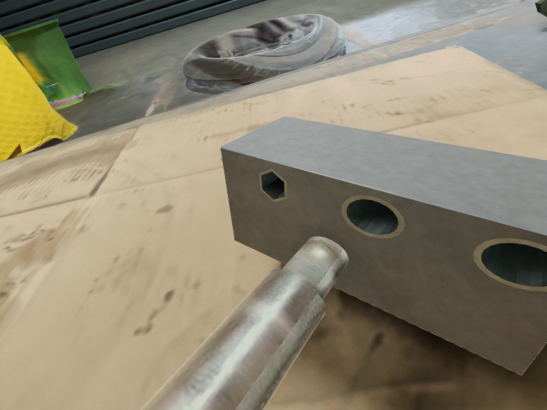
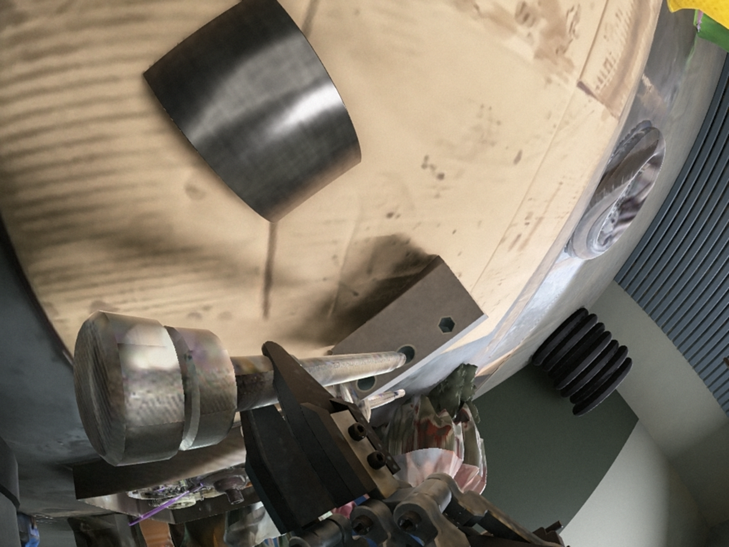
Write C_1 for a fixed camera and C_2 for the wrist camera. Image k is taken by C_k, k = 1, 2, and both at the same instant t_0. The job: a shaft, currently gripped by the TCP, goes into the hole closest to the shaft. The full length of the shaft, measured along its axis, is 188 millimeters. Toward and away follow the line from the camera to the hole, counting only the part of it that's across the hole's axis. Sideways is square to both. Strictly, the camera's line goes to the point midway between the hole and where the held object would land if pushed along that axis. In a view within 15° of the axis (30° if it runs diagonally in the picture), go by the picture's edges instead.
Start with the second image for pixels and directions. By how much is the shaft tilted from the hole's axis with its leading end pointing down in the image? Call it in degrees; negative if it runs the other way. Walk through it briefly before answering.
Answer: Leading end at (398, 360)
50 mm back along its center line: (365, 365)
If it were straight, that would be at (366, 366)
The difference has a component of 0.6 px up in the image
At about 1.82 px/mm, that's 0.6 / 1.82 = 0.3 mm
Its tail end leans asin(0.3 / 50) = 0° that way
=> 0

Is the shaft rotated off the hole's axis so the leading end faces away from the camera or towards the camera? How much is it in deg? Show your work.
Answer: Leading end at (398, 360)
50 mm back along its center line: (365, 365)
If it were straight, that would be at (366, 366)
The difference has a component of 1.3 px away from the camera
At about 1.65 px/mm, that's 1.3 / 1.65 = 0.8 mm
Its tail end leans asin(0.8 / 50) = 1° that way, so its leading end points towards the camera
=> towards, 1 deg

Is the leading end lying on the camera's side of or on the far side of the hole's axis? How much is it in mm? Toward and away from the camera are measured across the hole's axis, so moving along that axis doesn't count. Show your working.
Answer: The second image: leading end at (398, 360), hole at (404, 355)
The first image: leading end at (327, 251), hole at (371, 217)
Let g be the gap along the axis, d the offset away from the second image's camera, and s the offset downward in the second image
s ≈ 2.7 mm
In the second image it looks 5.1 mm out along the axis: 0.33 g + 0.94 d - 0.02 s = 5.1
In the first image it looks 13.8 mm out along the axis: 0.61 g + 0.02 d - 0.79 s = 13.8
Solving: g = 26.2 mm, d = -3.7 mm
=> camera's side, 3.7 mm
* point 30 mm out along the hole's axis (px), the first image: (327, 274)
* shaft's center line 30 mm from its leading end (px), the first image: (258, 338)
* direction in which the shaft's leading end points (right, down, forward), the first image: [0.58, -0.48, 0.66]
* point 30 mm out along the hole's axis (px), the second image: (390, 357)
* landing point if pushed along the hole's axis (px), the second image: (410, 358)
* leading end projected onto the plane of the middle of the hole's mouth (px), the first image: (365, 205)
